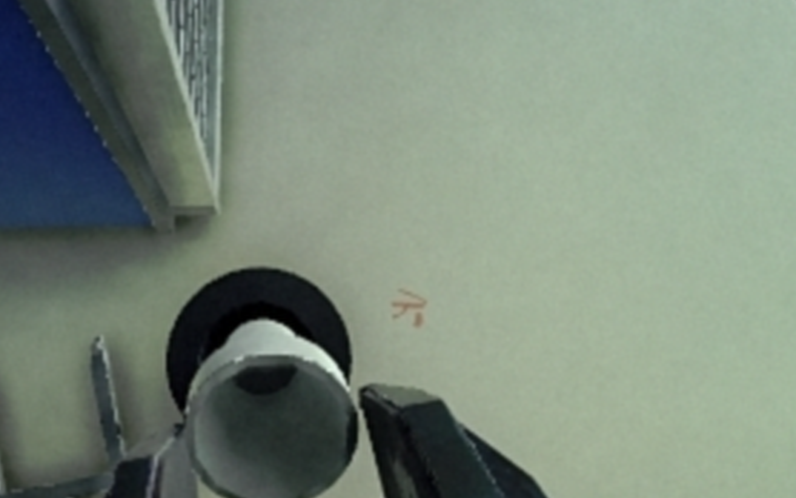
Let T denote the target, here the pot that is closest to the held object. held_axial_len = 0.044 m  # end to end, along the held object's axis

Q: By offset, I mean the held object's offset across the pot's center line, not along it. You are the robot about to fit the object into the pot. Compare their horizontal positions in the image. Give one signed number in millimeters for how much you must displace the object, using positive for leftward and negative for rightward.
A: +1.6 mm
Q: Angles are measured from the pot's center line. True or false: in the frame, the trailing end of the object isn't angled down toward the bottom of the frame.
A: False
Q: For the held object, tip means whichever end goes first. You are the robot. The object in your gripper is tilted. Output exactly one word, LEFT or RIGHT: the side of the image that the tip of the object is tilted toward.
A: LEFT
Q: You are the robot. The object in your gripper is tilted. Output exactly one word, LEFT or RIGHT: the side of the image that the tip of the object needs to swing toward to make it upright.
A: RIGHT
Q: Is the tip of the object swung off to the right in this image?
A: No.
